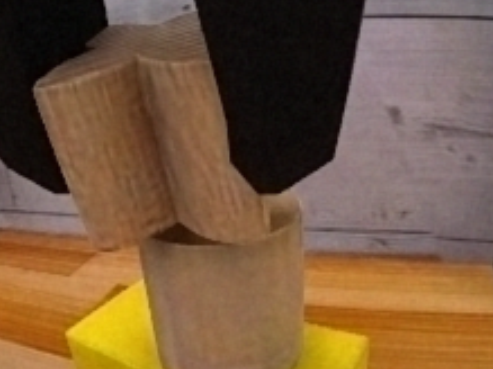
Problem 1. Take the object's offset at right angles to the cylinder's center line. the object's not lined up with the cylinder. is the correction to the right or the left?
to the right
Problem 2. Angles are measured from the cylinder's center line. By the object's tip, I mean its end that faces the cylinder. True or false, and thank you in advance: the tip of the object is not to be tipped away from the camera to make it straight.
True
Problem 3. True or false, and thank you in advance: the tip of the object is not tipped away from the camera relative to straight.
False
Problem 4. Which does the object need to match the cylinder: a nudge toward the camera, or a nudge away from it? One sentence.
It needs a nudge away from the camera.
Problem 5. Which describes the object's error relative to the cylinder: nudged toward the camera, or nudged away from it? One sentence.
It's nudged toward the camera.
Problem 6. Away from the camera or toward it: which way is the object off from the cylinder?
toward
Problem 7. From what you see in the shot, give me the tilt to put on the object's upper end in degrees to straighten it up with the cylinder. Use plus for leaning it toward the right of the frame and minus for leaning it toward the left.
5°
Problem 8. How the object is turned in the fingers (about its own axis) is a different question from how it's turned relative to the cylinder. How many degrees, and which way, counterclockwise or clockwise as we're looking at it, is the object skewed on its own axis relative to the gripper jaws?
10 degrees counterclockwise
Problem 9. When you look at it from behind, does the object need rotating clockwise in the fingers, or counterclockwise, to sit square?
clockwise
